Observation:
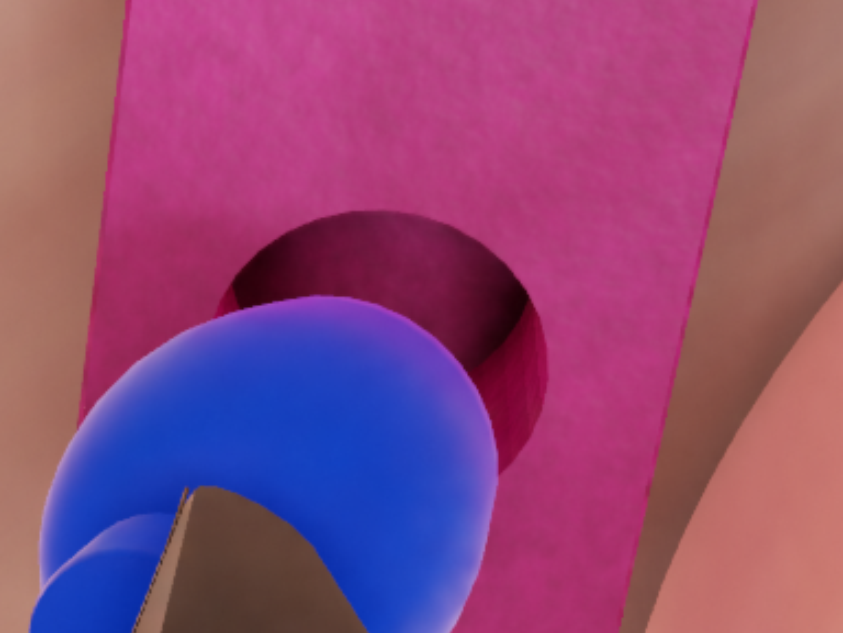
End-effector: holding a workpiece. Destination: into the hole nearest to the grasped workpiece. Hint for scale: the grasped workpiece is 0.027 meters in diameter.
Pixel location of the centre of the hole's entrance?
(375, 369)
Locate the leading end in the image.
(340, 451)
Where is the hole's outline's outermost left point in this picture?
(205, 358)
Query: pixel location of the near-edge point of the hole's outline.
(385, 209)
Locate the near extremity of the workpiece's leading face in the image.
(355, 292)
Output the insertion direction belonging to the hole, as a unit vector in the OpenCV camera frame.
[0.11, -0.39, 0.91]
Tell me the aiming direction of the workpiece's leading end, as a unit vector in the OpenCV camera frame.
[0.37, -0.24, 0.90]
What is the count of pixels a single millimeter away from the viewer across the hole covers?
11.2
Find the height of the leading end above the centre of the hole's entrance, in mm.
27.3
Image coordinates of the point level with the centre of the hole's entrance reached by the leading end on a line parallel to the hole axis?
(351, 301)
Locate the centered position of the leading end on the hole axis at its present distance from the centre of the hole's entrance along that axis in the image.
(367, 527)
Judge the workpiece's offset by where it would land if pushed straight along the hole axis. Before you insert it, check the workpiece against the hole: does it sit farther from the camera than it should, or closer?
Closer
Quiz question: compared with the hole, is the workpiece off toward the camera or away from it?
Toward it
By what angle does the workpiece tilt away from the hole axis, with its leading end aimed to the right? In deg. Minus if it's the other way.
+15
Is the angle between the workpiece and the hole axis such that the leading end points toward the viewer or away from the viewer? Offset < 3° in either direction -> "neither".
Away
